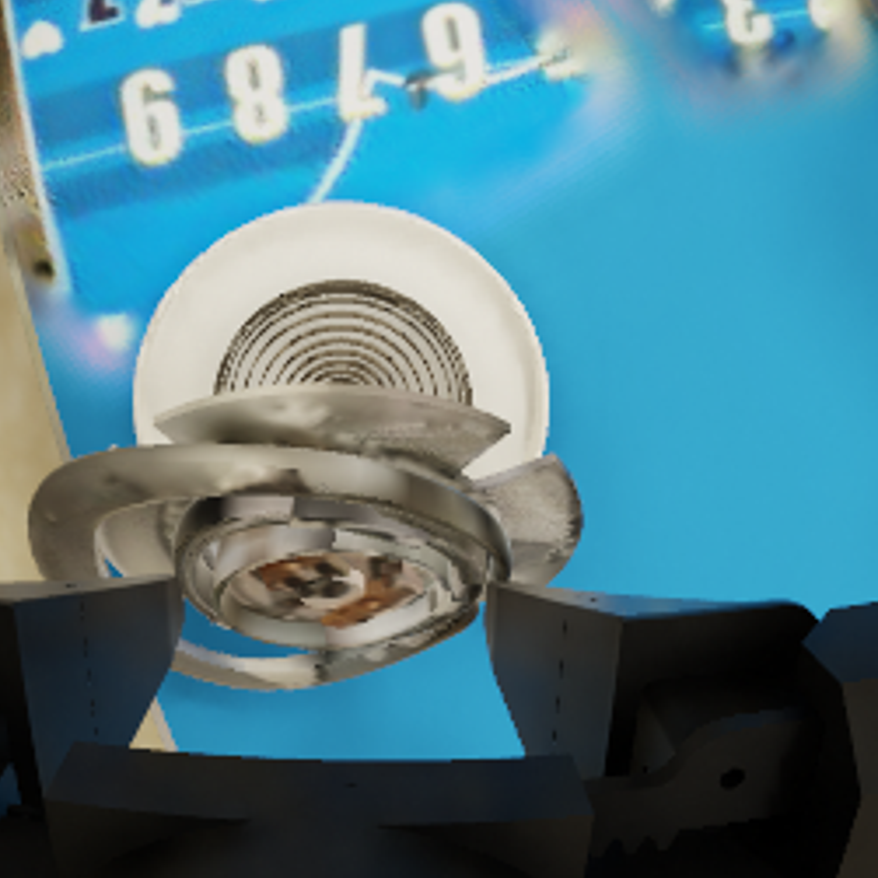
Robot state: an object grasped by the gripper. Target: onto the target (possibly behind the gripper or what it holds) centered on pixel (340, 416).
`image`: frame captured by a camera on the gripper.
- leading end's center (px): (334, 538)
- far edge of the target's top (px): (332, 601)
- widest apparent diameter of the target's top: 417 px
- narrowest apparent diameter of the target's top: 393 px
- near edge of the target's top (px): (350, 203)
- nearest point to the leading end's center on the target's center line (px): (336, 494)
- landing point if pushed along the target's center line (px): (337, 452)
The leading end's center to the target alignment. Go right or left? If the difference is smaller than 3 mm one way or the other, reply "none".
none
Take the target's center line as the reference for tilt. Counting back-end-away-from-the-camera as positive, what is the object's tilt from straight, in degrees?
34 degrees
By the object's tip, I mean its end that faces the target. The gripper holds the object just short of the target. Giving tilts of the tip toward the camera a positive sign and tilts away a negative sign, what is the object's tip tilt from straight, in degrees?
+34°
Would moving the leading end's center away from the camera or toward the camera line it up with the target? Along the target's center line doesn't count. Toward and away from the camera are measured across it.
toward
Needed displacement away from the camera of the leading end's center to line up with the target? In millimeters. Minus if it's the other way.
-9.8
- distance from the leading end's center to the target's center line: 9.8 mm
